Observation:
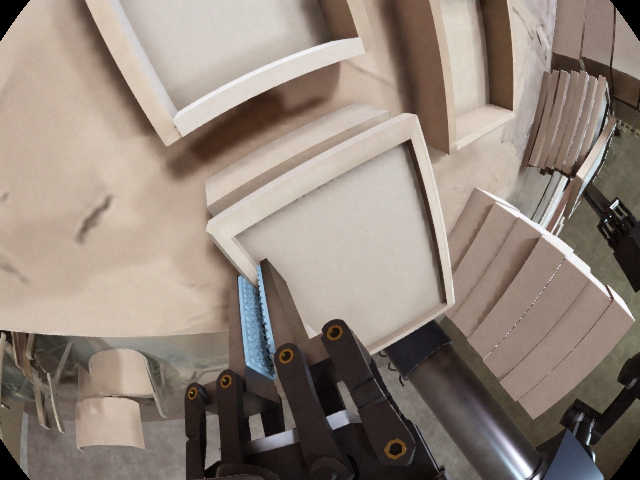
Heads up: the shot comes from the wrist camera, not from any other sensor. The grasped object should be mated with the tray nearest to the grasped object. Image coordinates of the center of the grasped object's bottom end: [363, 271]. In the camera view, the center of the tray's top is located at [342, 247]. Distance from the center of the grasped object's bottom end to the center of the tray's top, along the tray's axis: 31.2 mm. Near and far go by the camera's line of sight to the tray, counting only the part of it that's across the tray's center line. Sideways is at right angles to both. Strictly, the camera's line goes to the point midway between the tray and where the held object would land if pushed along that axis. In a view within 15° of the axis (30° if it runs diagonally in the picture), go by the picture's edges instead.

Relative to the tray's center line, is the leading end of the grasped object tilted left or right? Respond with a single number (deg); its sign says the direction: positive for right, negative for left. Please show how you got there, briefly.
Leading end at [363, 271]
10 mm back along its center line: [369, 279]
If it were straight, that would be at [371, 280]
The difference has a component of 1.2 px left
At about 1.46 px/mm, that's 1.2 / 1.46 = 0.8 mm
Its back end leans asin(0.8 / 10) = 5° that way, so its leading end points right
Answer: 5

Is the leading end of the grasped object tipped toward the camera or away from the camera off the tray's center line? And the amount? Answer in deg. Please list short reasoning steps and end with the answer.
Leading end at [363, 271]
10 mm back along its center line: [369, 279]
If it were straight, that would be at [371, 280]
The difference has a component of 1.6 px toward the camera
At about 0.76 px/mm, that's 1.6 / 0.76 = 2.1 mm
Its back end leans asin(2.1 / 10) = 12° that way, so its leading end points away from the camera
Answer: away, 12 degrees

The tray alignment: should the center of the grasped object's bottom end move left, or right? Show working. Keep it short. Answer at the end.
Leading end at [363, 271], tray at [342, 247]
Gap along the axis ≈ 31.2 mm
Pushed straight on, it lands at [342, 246]
Its miss has a component of 1.5 px right
Scale that way ≈ 1.26 px/mm
Offset = 1.5 / 1.26 = 1.2 mm
Answer: left

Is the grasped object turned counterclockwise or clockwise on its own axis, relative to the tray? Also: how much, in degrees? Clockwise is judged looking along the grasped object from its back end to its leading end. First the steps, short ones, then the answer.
Across its leading end, its midline runs from [285, 313] to [437, 227]
Matched to the tray, that would run from [282, 310] to [437, 231]
So it's rolled about 4° counterclockwise
Answer: counterclockwise, 4 degrees

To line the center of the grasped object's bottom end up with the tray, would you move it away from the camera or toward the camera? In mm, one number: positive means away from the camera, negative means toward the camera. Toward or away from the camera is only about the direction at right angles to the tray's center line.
1.3

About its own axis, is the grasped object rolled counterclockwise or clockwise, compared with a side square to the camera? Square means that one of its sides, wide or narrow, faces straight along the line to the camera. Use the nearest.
clockwise
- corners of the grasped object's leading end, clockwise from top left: [207, 221], [405, 112], [448, 295], [333, 361]
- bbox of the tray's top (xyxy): [205, 109, 411, 333]
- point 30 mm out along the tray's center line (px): [362, 271]
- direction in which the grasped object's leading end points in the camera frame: [-0.24, -0.49, 0.84]
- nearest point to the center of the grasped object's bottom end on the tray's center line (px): [363, 273]
